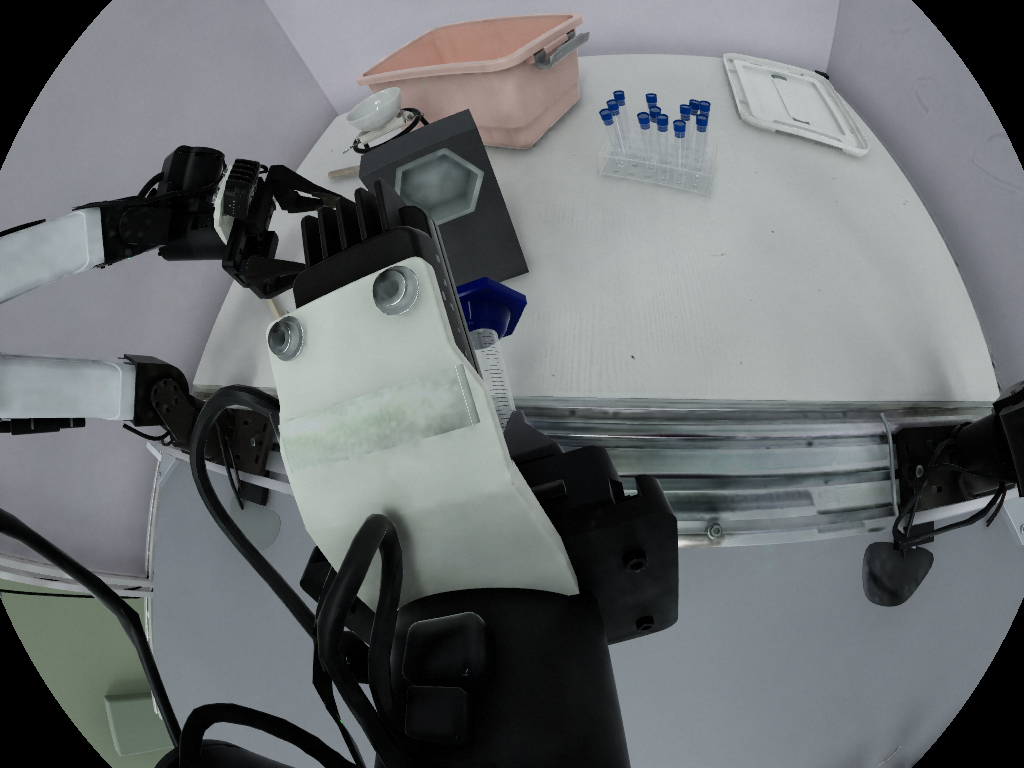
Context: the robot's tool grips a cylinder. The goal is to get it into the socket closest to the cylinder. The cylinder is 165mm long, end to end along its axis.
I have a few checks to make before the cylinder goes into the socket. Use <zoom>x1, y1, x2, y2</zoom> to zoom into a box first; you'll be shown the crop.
<zoom>290, 110, 620, 440</zoom>
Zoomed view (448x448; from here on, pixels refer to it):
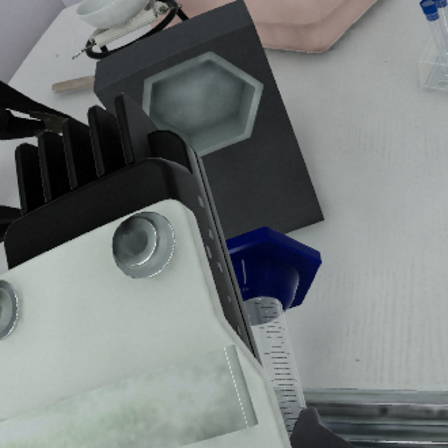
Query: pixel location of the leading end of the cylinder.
[250, 275]
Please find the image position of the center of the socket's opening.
[200, 109]
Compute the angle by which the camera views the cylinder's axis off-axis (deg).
54
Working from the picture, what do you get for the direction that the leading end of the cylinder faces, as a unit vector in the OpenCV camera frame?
[-0.22, -0.89, 0.40]
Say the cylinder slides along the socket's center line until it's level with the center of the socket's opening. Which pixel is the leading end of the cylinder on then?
[212, 110]
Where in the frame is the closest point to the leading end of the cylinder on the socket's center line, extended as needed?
[233, 274]
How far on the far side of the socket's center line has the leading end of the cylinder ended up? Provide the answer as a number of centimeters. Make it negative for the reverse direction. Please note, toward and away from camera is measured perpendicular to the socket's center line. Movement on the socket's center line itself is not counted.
0.28
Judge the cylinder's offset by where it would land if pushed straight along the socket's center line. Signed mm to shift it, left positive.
6.3 mm
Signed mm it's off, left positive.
-6.3 mm
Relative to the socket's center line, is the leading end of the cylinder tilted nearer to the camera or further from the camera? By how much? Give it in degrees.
1 degree nearer
